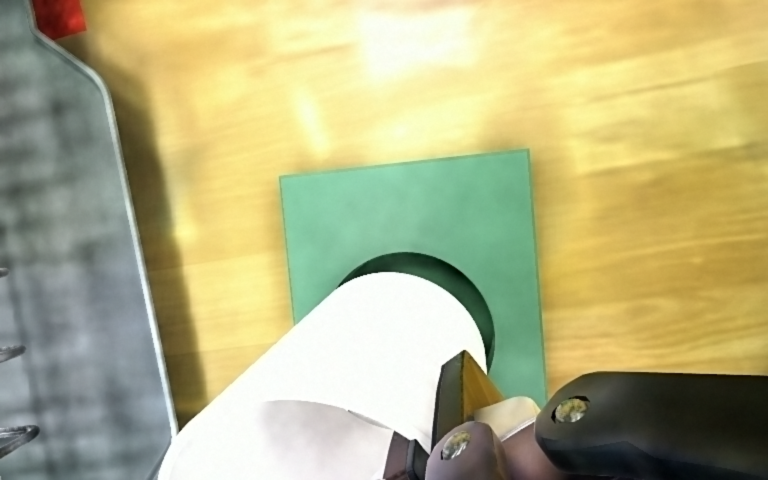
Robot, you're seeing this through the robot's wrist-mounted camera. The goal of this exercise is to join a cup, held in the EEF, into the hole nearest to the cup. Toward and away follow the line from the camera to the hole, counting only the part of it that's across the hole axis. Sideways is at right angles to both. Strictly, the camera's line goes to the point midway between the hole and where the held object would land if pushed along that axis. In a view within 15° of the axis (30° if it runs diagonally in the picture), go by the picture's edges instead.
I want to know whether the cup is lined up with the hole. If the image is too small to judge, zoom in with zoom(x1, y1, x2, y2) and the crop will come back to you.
zoom(250, 60, 670, 480)
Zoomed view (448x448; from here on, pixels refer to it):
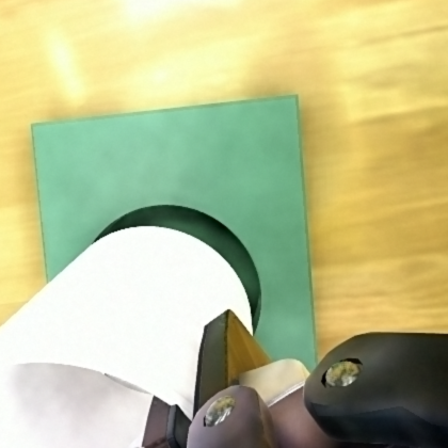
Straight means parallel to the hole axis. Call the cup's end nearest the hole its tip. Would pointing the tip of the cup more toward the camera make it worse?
Yes
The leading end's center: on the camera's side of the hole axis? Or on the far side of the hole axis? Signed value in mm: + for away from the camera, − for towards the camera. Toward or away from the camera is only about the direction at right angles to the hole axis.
+2.9
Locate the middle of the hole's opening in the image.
(166, 296)
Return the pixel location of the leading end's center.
(154, 314)
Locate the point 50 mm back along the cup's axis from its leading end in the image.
(117, 410)
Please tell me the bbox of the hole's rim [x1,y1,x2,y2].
[78, 204, 261, 385]
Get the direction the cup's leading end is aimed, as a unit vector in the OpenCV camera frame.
[0.21, -0.25, 0.95]
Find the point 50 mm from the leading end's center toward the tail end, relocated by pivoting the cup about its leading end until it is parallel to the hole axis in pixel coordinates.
(122, 375)
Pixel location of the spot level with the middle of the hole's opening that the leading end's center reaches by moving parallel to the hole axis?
(161, 302)
